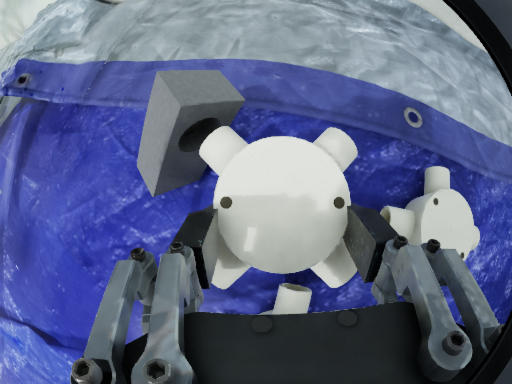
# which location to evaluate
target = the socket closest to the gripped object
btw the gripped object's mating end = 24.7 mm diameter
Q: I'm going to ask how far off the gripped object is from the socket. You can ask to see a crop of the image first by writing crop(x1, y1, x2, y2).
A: crop(130, 90, 330, 290)
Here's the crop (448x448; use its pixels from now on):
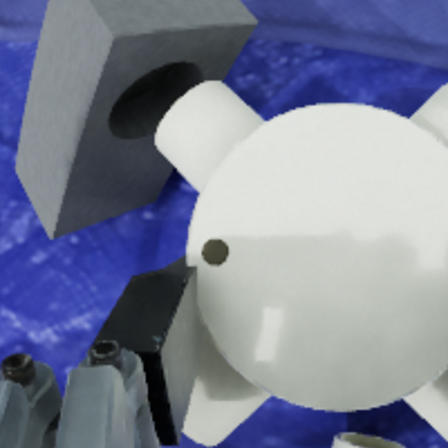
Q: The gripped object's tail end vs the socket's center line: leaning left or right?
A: right
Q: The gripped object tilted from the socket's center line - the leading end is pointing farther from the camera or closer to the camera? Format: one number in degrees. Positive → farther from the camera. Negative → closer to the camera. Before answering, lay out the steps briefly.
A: If it were straight, the gripped object would be seen about 63° from end-on
It's seen about 67° from end-on
Its tail end leans 67 - 63 = 4° farther from the camera, so its leading end points closer to the camera
Answer: -4
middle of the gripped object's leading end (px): (189, 114)
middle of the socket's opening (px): (157, 102)
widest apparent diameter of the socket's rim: 110 px
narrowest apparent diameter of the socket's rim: 55 px
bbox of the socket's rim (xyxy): [108, 61, 204, 139]
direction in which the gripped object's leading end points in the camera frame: [-0.70, -0.70, 0.12]
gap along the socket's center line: 8.1 mm
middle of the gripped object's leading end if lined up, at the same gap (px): (172, 123)
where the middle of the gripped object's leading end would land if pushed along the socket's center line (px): (174, 93)
